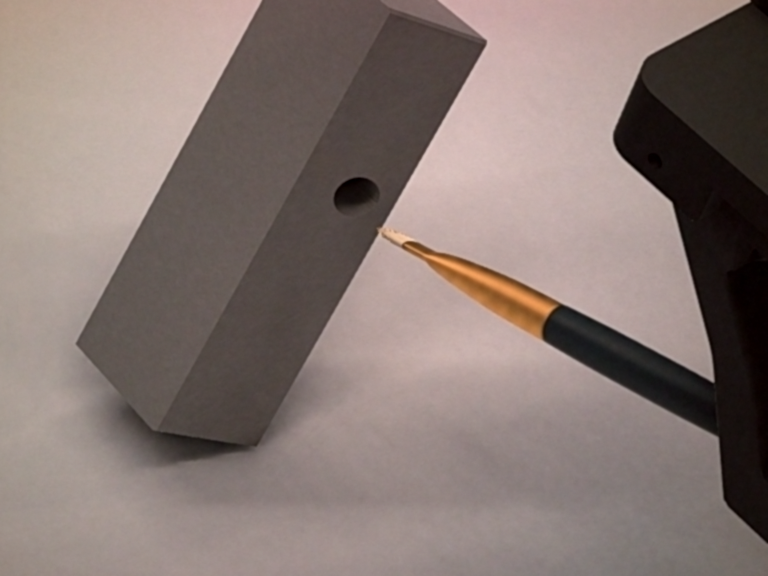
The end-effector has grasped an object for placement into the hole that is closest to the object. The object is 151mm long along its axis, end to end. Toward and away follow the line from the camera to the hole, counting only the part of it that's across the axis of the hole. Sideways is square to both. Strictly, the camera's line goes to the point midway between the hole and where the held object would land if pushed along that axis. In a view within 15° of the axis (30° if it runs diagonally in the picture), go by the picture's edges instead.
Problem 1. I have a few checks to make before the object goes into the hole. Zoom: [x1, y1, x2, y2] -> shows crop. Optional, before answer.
[260, 100, 470, 310]
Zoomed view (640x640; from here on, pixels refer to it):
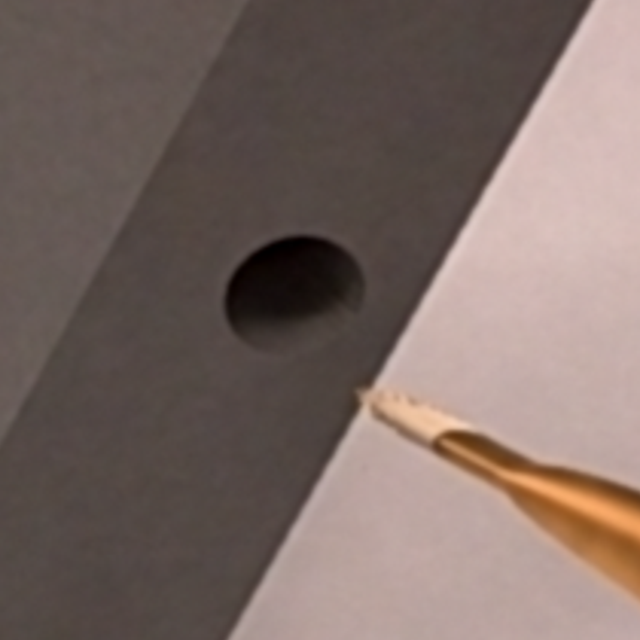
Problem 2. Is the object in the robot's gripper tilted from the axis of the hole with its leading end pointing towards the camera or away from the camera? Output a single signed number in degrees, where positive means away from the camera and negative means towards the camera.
-5
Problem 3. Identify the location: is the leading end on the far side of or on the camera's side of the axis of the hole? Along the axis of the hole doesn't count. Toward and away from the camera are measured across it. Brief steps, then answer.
Leading end at (367, 395), hole at (294, 295)
Gap along the axis ≈ 13.1 mm
Pushed straight in, it lands at (248, 285)
Its miss has a component of 41.4 px towards the camera
Scale that way ≈ 10.79 px/mm
Offset = 41.4 / 10.79 = 3.8 mm
Final answer: camera's side
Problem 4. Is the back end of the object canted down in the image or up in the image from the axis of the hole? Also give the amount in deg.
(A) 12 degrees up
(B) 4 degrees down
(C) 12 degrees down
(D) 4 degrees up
A
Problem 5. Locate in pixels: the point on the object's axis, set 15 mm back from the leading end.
(550, 493)
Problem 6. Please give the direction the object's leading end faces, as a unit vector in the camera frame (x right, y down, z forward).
[-0.72, -0.40, 0.56]
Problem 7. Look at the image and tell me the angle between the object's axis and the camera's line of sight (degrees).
55 degrees
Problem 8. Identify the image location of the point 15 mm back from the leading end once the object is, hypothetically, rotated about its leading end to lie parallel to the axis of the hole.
(508, 526)
